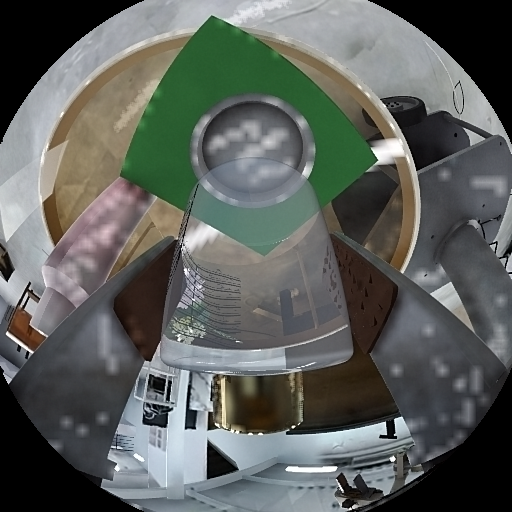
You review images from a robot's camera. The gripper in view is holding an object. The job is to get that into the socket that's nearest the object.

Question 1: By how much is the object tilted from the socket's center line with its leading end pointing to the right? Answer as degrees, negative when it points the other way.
-1.4
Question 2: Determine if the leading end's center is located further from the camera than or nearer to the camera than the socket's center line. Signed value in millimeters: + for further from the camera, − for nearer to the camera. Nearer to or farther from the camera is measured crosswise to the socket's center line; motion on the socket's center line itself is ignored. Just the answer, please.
20.6
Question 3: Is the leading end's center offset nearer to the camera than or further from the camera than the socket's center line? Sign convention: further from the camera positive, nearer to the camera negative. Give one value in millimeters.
20.6
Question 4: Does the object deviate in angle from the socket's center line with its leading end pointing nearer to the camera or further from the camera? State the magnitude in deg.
nearer, 12.5°
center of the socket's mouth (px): x=252, y=155
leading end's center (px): x=253, y=210
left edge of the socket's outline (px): x=197, y=157
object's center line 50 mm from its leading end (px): x=255, y=305
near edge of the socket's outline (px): x=253, y=100
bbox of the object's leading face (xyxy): [191, 155, 314, 245]
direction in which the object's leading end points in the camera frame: [-0.03, -0.86, 0.52]
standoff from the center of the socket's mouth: 30.8 mm
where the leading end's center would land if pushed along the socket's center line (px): x=253, y=185
